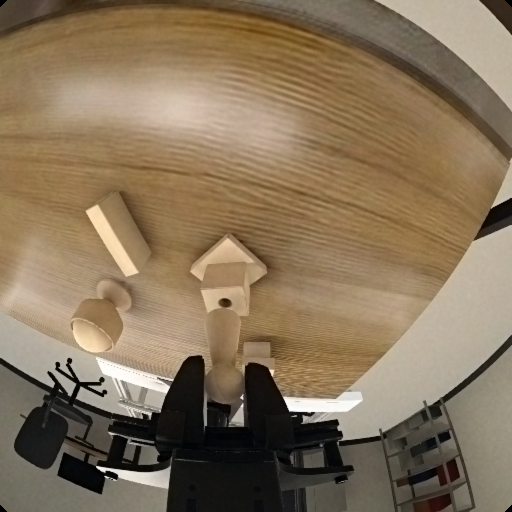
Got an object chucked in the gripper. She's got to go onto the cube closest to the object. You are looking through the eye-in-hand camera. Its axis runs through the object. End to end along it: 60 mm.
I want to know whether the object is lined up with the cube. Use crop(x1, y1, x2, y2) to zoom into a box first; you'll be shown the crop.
crop(150, 270, 330, 450)
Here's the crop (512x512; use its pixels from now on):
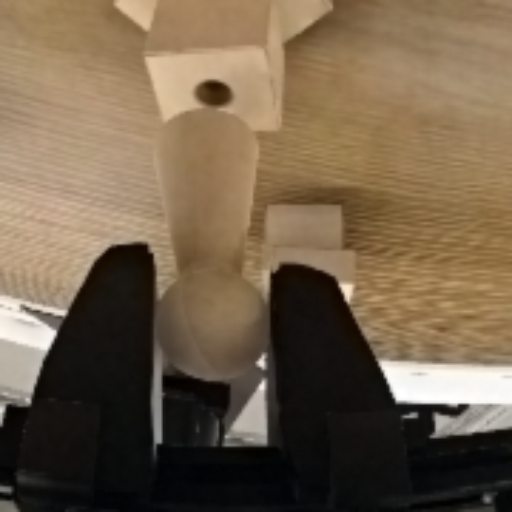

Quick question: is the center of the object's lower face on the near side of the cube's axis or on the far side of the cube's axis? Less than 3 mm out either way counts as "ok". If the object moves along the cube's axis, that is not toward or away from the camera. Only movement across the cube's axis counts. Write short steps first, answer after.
Leading end at (205, 149), cube at (213, 94)
Gap along the axis ≈ 18.5 mm
Pushed straight on, it lands at (213, 93)
Its miss has a component of 1.0 px to the near side
Scale that way ≈ 2.81 px/mm
Offset = 1.0 / 2.81 = 0.4 mm
Answer: ok

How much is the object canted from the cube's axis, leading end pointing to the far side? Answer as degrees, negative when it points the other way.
11

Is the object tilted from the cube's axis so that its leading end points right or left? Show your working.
Leading end at (205, 149)
50 mm back along its center line: (213, 324)
If it were straight, that would be at (179, 347)
The difference has a component of 29.5 px right
At about 5.57 px/mm, that's 29.5 / 5.57 = 5.3 mm
Its rear end leans asin(5.3 / 50) = 6° that way, so its leading end points left
Answer: Left

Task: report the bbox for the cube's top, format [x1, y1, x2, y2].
[140, 46, 282, 136]

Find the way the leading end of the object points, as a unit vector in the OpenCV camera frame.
[-0.13, -0.40, 0.91]

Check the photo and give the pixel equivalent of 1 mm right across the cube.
4.0
